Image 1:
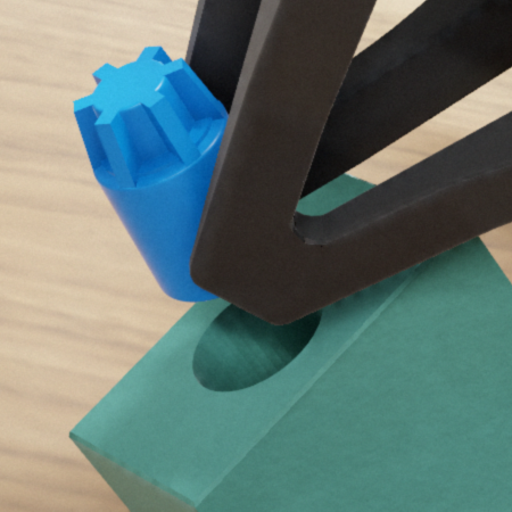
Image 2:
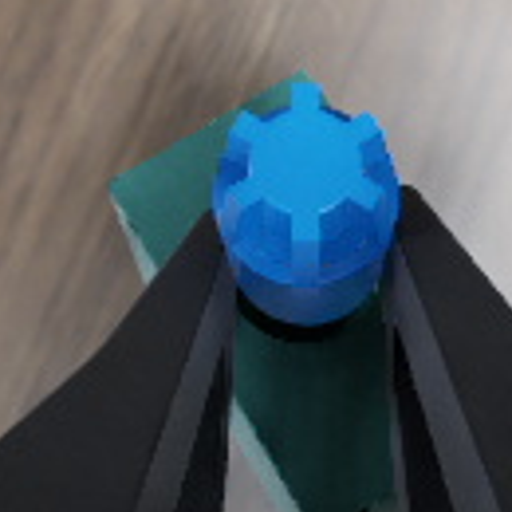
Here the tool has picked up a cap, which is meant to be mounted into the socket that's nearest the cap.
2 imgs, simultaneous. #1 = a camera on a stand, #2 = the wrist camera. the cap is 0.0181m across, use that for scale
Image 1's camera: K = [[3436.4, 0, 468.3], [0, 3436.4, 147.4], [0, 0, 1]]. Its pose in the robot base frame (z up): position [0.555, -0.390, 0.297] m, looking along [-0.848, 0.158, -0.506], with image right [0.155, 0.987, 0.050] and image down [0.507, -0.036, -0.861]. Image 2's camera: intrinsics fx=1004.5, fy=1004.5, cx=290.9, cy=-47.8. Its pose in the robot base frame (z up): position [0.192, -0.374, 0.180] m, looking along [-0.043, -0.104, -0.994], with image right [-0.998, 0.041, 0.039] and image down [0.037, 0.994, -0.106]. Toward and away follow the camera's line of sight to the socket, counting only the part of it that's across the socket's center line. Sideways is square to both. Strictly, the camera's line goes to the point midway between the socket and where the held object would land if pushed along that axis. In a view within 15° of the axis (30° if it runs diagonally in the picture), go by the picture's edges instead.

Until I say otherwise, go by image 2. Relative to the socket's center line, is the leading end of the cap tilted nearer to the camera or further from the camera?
further

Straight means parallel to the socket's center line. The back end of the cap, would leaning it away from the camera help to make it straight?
Yes

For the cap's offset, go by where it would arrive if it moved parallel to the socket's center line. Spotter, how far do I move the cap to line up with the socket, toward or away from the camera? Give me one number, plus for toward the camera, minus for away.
-2.6 mm
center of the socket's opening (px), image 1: x=257, y=334
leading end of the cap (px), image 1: x=222, y=255
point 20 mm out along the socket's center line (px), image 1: x=177, y=229
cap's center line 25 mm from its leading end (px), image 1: x=140, y=107
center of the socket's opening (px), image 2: x=303, y=263
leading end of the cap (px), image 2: x=306, y=244
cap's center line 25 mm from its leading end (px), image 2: x=305, y=172
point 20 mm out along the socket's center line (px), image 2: x=300, y=197
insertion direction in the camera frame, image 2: [0.02, 0.61, 0.79]
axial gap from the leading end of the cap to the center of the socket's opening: 12.9 mm
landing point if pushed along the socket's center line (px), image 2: x=307, y=283
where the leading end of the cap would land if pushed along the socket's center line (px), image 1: x=274, y=323
